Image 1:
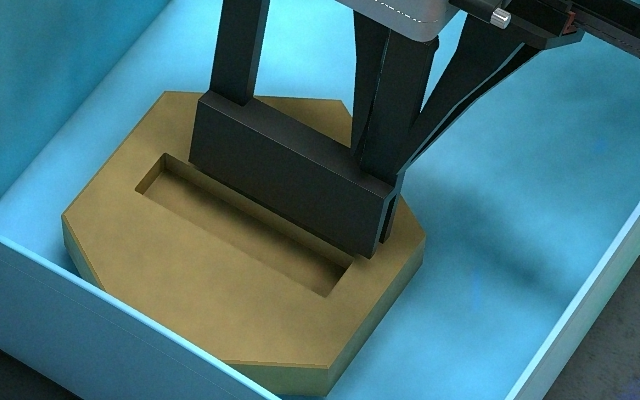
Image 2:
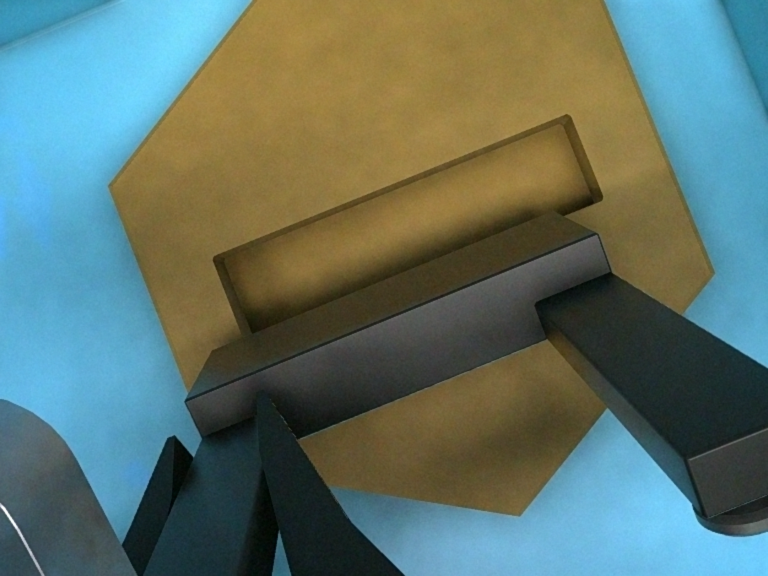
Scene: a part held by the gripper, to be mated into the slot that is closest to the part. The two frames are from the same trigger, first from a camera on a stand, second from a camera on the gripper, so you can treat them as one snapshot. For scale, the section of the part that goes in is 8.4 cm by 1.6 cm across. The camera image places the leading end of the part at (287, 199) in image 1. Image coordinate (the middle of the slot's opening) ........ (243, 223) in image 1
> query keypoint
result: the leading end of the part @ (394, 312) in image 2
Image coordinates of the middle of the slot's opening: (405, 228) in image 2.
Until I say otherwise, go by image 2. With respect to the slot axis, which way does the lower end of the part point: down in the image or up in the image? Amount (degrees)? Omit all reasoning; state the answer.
Up, 13 deg
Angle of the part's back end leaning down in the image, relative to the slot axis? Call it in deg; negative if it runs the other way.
13
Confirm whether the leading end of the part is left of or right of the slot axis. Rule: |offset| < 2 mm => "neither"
Left
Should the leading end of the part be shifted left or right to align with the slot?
Right
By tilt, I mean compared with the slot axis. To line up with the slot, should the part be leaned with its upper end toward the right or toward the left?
Its upper end should be leaned toward the left.
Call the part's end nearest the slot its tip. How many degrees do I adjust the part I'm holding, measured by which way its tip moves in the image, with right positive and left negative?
5°
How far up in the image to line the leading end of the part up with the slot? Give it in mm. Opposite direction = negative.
19.4
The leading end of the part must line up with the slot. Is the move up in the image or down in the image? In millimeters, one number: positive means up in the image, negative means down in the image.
19.4
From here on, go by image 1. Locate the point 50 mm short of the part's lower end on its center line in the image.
(306, 107)
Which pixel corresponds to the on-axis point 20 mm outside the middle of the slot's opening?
(243, 196)
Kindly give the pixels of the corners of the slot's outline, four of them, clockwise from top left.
(164, 151), (355, 258), (325, 298), (133, 189)
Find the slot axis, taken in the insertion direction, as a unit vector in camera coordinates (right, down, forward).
[-0.03, 0.54, 0.84]
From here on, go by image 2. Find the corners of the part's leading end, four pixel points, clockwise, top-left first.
(210, 350), (554, 209), (578, 274), (239, 411)
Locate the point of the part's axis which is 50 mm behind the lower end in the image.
(411, 381)
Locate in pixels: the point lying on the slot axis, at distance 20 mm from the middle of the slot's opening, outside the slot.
(403, 221)
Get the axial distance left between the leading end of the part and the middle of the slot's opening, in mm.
3.7 mm
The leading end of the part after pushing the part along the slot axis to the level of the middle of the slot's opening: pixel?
(394, 312)
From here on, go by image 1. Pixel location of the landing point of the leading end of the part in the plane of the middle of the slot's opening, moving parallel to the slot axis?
(287, 204)
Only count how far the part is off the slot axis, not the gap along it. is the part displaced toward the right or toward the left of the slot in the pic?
toward the right
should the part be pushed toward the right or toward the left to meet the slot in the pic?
toward the left
